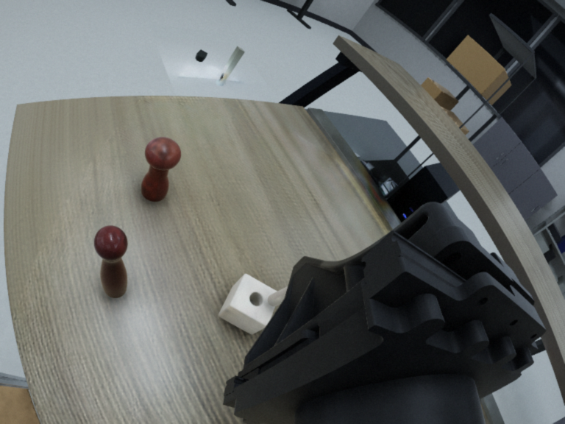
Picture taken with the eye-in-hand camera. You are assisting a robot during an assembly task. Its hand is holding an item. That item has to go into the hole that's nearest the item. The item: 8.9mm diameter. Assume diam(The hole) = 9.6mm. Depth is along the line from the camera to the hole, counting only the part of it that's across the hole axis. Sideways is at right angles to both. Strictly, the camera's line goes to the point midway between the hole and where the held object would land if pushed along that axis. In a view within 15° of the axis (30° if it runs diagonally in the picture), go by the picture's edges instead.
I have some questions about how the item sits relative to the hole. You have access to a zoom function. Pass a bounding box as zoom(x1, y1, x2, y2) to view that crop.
zoom(210, 240, 310, 340)
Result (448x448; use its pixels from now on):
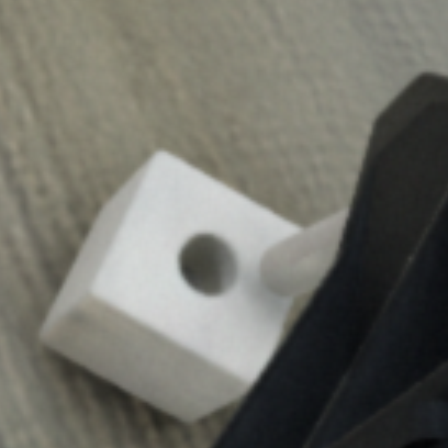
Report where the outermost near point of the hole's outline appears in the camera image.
(186, 280)
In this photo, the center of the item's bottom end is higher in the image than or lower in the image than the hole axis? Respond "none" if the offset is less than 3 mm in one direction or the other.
lower
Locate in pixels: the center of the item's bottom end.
(283, 270)
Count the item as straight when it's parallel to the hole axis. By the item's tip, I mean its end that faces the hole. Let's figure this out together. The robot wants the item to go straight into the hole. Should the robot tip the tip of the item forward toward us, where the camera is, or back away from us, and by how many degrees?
Forward toward us, 3 degrees.
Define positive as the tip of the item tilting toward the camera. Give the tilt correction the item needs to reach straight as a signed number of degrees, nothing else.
3
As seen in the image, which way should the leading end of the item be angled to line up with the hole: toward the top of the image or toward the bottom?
bottom
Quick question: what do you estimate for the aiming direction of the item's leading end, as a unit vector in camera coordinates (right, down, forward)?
[-0.48, 0.45, 0.75]
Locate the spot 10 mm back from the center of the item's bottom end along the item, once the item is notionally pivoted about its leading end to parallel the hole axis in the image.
(313, 249)
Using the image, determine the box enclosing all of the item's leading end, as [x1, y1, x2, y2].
[258, 243, 308, 298]
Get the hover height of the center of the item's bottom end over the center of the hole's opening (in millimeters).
2.9
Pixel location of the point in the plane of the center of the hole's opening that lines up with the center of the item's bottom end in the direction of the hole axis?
(275, 276)
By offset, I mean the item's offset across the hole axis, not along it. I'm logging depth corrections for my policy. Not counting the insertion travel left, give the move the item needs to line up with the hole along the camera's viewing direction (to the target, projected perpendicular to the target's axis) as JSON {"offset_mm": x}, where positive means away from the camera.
{"offset_mm": -8.1}
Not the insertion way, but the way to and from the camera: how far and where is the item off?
8.1 mm too far from the camera
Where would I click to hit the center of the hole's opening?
(210, 263)
